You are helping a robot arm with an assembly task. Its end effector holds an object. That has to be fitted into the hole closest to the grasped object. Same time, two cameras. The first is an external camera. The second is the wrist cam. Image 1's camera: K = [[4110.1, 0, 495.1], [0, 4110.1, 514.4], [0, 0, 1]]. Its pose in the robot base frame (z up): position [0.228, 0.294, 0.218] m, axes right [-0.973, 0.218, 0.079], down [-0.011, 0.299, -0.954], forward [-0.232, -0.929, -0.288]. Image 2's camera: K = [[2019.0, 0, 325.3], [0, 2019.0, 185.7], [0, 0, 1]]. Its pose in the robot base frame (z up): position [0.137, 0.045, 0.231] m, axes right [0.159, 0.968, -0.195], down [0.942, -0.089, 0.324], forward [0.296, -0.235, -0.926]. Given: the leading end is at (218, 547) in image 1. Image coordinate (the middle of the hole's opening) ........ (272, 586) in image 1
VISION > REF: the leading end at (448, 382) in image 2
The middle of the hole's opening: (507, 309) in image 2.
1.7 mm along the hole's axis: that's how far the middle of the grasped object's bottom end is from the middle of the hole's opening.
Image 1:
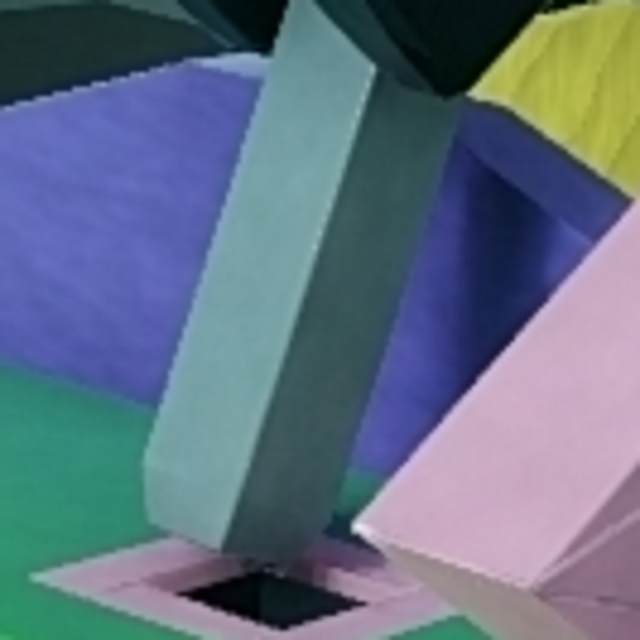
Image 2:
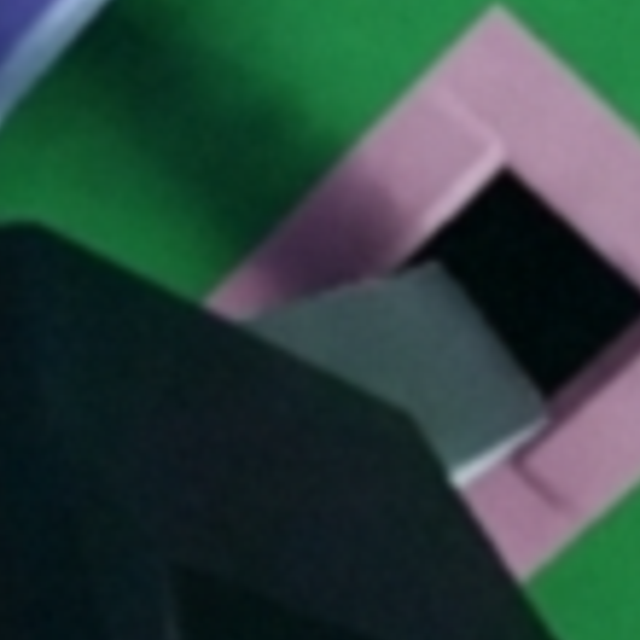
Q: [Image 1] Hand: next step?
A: Tilt the object's rear end 14° left and 13° closer to the camera, pivoting on its leading end. Turn it 5° counterclockwise, as seen from its rear end. Shift the object 3.9 mm right and 2.8 mm closer to the camera. Then slide it straight in.
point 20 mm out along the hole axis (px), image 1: (290, 306)
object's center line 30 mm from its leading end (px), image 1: (350, 136)
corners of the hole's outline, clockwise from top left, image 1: (144, 581), (263, 547), (398, 591), (280, 627)
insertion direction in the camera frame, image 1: [-0.08, 0.95, 0.29]
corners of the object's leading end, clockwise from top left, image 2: (346, 364), (460, 272), (555, 401), (436, 490)
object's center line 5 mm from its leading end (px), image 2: (415, 396)
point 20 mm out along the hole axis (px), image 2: (456, 479)
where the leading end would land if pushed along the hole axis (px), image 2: (452, 369)
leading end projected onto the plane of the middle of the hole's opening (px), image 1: (217, 570)
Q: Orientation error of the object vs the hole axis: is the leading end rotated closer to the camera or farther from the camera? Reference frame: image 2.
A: farther
